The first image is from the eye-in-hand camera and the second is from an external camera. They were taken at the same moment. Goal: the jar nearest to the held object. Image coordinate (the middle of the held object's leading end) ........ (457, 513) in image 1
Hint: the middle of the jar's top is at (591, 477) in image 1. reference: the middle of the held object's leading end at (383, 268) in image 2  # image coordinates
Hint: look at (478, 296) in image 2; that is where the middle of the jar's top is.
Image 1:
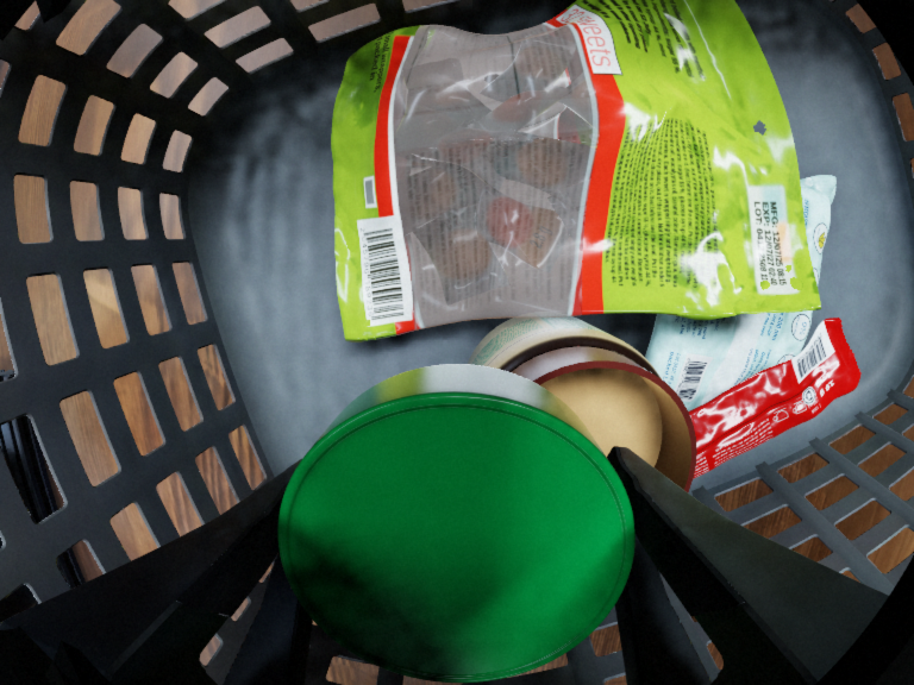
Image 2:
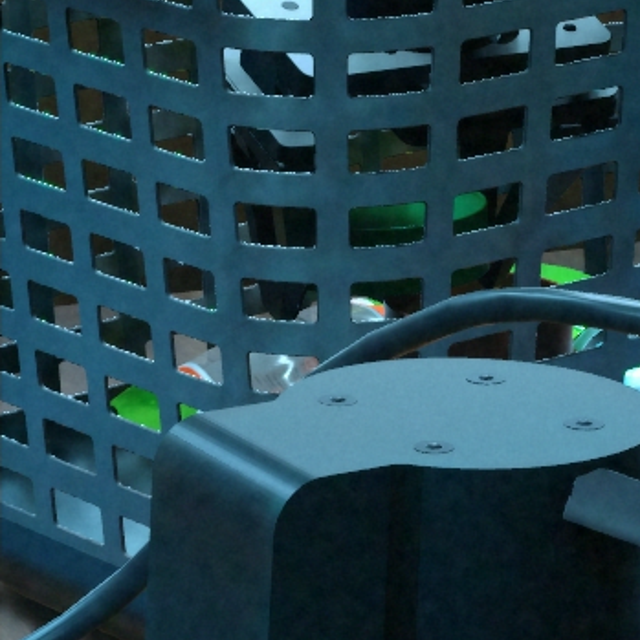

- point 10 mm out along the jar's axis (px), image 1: (601, 496)
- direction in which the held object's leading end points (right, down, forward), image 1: [0.03, -0.14, 0.99]
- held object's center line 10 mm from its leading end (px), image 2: (382, 237)
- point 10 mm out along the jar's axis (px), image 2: (478, 266)
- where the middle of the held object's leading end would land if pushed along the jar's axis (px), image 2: (383, 310)
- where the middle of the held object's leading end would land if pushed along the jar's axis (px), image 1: (458, 484)

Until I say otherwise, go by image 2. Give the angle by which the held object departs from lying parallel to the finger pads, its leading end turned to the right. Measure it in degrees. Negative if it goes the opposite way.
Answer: 0

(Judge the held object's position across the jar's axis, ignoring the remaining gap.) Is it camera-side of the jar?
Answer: Yes.

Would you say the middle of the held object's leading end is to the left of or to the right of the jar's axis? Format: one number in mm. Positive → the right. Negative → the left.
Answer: -29

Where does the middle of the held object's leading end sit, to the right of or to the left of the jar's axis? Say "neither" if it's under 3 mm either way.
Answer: left

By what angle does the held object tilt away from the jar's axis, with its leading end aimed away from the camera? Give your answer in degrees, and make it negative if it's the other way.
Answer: -1

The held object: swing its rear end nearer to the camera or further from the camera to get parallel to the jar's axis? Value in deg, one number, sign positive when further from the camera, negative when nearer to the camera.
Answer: -1

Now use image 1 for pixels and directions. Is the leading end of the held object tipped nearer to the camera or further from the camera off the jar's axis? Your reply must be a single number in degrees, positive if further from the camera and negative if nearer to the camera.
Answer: +2
